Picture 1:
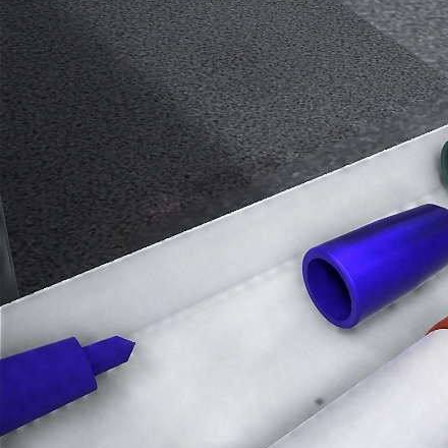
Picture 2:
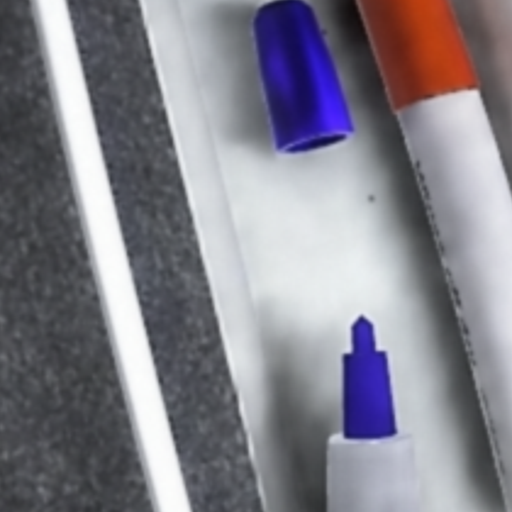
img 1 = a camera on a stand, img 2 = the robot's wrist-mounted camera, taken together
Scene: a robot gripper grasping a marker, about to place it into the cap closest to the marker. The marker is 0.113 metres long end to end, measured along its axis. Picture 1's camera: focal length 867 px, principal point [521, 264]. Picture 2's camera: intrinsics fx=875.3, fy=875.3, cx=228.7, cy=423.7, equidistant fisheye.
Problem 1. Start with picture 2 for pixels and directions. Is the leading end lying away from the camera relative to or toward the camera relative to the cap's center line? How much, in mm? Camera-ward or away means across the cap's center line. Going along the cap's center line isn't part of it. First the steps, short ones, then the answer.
Picture 2: leading end at [361, 314], cap at [315, 143]
Picture 1: leading end at [136, 342], cap at [328, 289]
Let g be the gap along the axis, d the offset away from picture 2's camera, and s the offset to the right in picture 2
s ≈ 0.6 mm
In picture 2 it looks 31.6 mm out along the axis: 0.99 g + 0.16 d = 31.6
In picture 1 it looks -5.9 mm across the axis (down is positive): 0.87 d + 0.5 s = -5.9
Solving: g = 33.1 mm, d = -7.1 mm
Answer: toward, 7.1 mm
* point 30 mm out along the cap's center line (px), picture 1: [168, 372]
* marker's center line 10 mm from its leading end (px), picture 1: [62, 372]
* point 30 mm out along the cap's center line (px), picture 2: [353, 296]
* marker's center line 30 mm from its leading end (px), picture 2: [372, 477]
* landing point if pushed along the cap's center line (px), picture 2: [317, 136]
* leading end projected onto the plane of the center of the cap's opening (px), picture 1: [322, 253]
